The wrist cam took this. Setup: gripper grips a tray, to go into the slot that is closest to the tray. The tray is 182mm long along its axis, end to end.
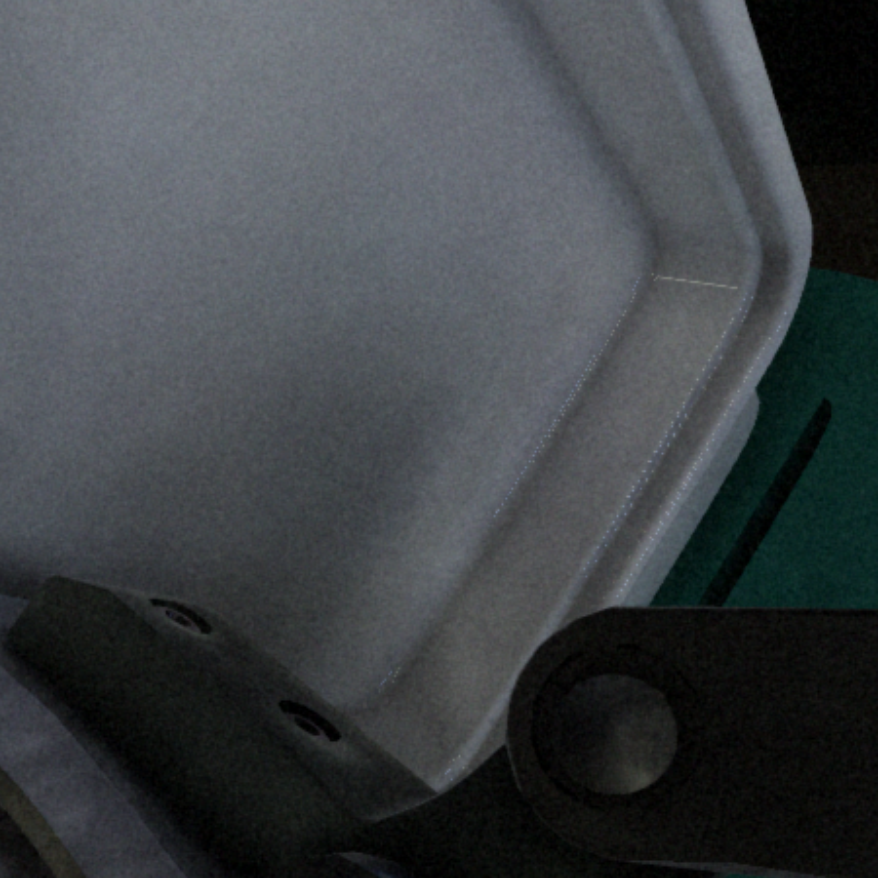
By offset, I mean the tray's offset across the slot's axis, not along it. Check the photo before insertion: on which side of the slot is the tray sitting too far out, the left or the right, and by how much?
The left, 3.8 mm
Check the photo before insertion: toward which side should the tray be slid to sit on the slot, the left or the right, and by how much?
The right, 3.8 mm
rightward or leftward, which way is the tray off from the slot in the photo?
leftward
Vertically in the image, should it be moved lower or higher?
Lower
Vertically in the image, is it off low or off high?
High
